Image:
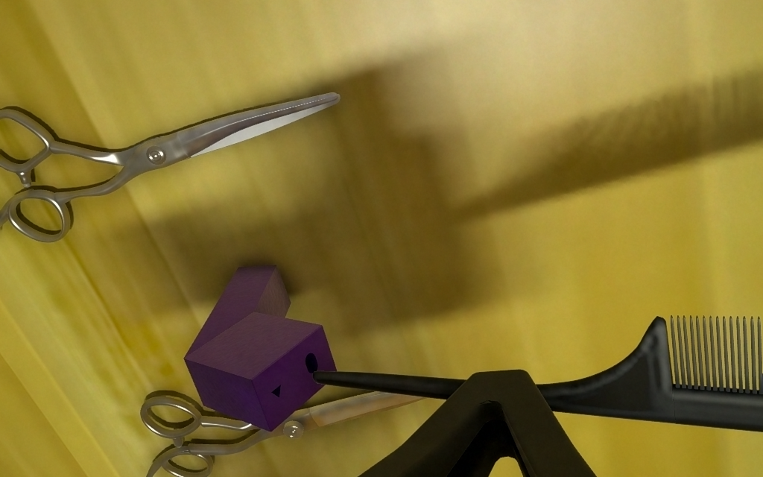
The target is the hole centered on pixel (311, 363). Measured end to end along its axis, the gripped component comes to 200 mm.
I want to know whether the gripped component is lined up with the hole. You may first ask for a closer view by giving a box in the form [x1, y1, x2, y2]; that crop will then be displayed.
[250, 280, 420, 450]
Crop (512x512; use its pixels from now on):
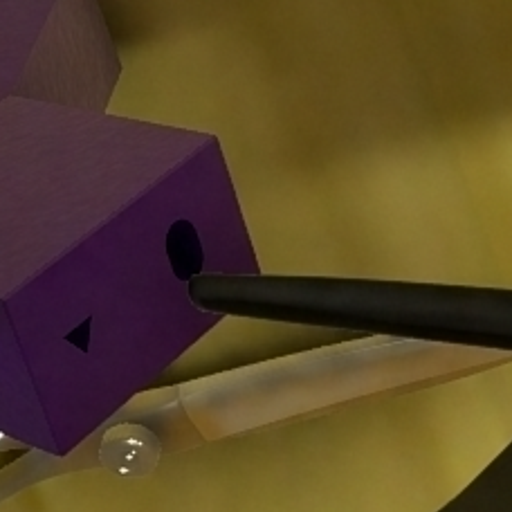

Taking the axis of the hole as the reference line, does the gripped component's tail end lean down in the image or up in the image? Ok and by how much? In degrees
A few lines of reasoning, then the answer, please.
Leading end at (189, 291)
30 mm back along its center line: (446, 313)
If it were straight, that would be at (413, 353)
The difference has a component of 47.0 px up in the image
At about 11.05 px/mm, that's 47.0 / 11.05 = 4.3 mm
Its tail end leans asin(4.3 / 30) = 8° that way, so its leading end points down in the image
=> 8° up

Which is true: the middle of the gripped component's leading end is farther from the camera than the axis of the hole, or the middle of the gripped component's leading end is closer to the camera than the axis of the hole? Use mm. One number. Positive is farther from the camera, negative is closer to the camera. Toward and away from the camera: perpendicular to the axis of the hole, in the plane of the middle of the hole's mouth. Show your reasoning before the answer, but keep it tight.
Leading end at (189, 291), hole at (184, 250)
Gap along the axis ≈ 9.3 mm
Pushed straight in, it lands at (129, 275)
Its miss has a component of 46.2 px closer to the camera
Scale that way ≈ 6.7 px/mm
Offset = 46.2 / 6.7 = 6.9 mm
=> -6.9

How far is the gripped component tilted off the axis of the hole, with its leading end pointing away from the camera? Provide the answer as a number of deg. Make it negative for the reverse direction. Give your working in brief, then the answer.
If it were straight, the gripped component would be seen about 45° from end-on
It's seen about 54° from end-on
Its tail end leans 54 - 45 = 9° farther from the camera, so its leading end points closer to the camera
=> -9

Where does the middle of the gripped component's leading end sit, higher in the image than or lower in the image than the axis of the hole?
Lower

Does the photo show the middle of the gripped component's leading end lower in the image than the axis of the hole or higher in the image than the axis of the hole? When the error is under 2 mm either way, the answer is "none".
Lower

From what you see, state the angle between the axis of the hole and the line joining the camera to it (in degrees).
45

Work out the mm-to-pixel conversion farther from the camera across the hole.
6.5

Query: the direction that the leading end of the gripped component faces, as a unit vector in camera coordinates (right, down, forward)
[-0.86, 0.05, 0.51]

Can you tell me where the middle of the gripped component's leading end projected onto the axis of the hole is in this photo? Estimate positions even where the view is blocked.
(244, 266)

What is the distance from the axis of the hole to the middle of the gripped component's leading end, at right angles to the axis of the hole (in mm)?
7.9
